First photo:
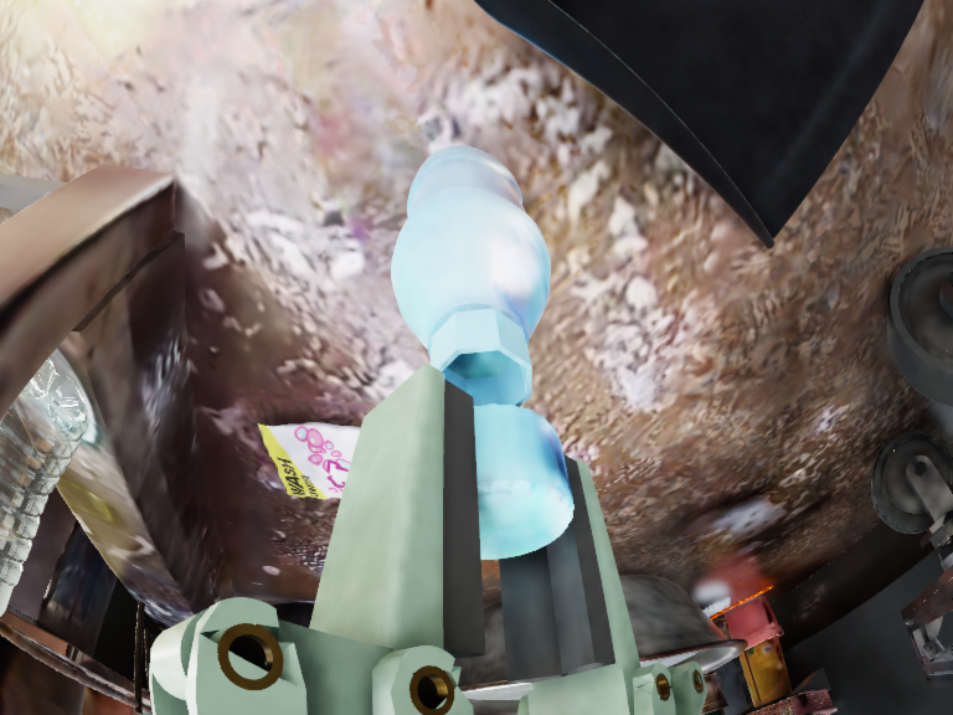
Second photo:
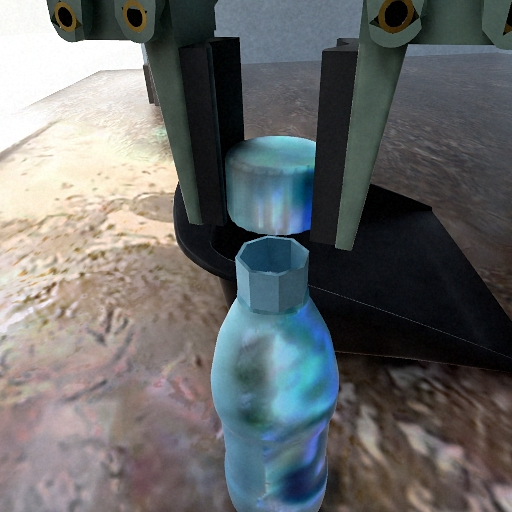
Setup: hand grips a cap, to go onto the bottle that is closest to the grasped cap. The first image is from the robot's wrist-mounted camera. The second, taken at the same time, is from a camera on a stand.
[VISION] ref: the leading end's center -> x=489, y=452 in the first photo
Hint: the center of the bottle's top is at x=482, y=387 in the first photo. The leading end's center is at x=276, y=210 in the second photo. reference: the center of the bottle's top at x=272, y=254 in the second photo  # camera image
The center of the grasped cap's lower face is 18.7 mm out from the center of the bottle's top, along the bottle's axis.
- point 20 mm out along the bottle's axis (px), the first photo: x=488, y=448
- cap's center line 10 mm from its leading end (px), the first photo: x=493, y=489
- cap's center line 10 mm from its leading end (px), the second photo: x=277, y=181
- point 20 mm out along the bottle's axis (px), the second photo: x=272, y=203
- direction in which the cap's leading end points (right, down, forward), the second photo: [0.02, 0.82, 0.57]
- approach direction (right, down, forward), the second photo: [0.03, 0.83, 0.55]
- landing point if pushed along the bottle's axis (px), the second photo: x=276, y=258
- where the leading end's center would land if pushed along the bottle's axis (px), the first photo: x=483, y=395
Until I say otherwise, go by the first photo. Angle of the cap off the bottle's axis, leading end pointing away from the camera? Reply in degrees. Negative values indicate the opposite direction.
-1
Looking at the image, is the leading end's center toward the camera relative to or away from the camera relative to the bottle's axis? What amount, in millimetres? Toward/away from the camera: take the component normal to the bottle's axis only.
away, 2.8 mm
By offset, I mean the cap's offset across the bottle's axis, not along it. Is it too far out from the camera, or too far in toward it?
Too far out from the camera, 2.8 mm.
